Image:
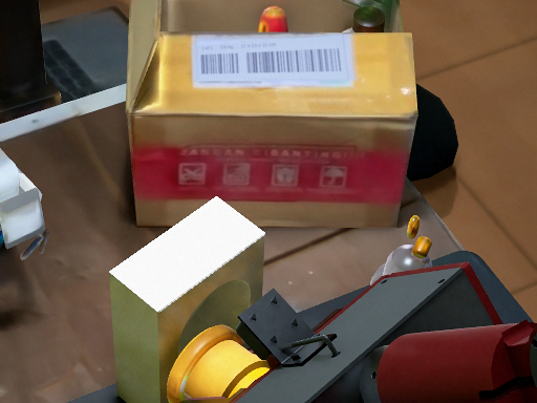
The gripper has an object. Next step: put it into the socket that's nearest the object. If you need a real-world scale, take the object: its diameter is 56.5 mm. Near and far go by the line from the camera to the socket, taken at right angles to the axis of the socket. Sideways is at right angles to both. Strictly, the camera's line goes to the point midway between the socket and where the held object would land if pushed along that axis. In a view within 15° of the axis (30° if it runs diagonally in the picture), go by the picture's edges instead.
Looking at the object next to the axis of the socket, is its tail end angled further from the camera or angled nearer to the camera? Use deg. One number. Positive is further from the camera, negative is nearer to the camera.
-2
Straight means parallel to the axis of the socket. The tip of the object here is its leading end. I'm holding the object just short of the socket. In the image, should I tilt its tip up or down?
Up
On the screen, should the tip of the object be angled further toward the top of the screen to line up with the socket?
Yes
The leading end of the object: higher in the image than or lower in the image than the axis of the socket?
lower
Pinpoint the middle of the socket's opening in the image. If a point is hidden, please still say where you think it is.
(215, 321)
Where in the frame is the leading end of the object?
(198, 365)
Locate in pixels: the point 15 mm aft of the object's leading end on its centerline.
(217, 378)
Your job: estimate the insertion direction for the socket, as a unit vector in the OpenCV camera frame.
[-0.71, -0.53, 0.46]
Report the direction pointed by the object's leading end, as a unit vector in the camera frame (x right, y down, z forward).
[-0.73, -0.47, 0.49]
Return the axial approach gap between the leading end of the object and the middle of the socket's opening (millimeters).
8.9
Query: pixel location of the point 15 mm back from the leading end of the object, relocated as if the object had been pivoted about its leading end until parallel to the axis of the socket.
(217, 380)
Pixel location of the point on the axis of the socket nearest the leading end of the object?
(225, 330)
